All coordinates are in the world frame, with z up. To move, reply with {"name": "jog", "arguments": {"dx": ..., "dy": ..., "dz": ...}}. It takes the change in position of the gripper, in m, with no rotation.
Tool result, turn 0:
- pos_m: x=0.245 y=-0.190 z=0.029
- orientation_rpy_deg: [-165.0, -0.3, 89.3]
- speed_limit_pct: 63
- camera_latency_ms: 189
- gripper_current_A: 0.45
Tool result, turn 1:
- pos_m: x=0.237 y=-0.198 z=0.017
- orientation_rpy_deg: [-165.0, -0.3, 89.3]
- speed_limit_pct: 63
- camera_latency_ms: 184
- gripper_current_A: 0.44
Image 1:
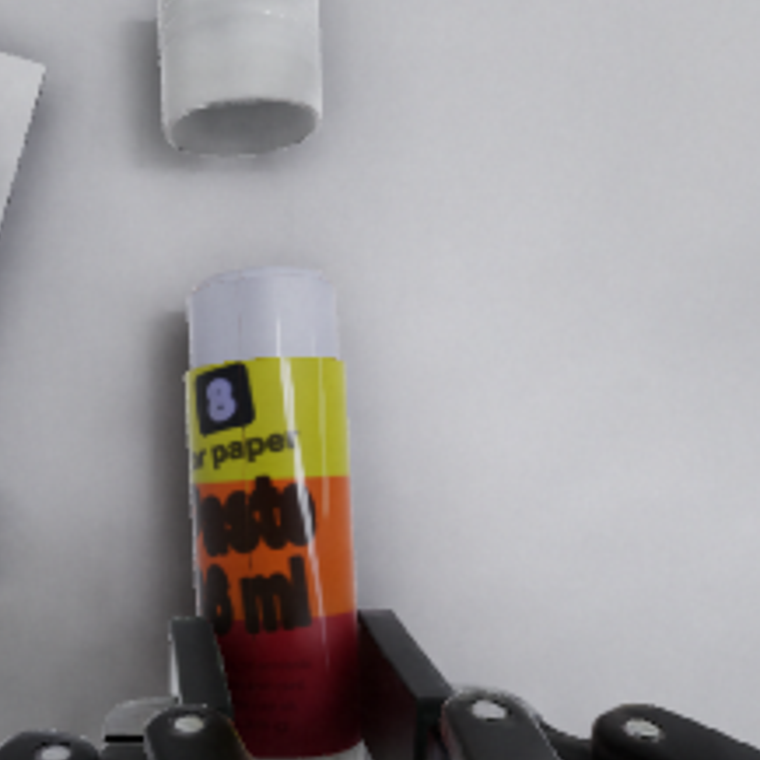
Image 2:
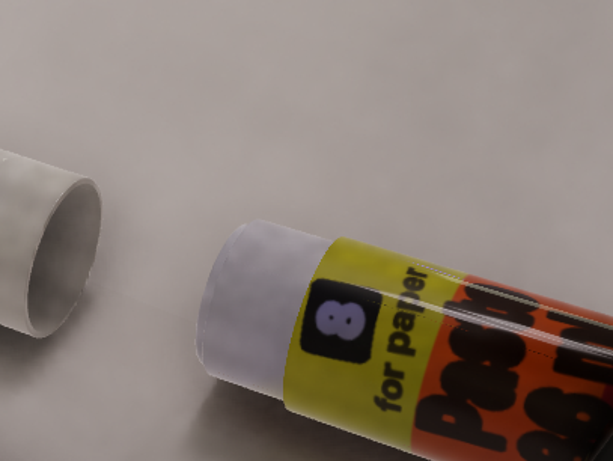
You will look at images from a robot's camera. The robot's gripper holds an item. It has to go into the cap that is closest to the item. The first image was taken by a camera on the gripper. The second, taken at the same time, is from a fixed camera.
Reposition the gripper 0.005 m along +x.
{"name": "jog", "arguments": {"dx": 0.005, "dy": 0.000, "dz": 0.000}}
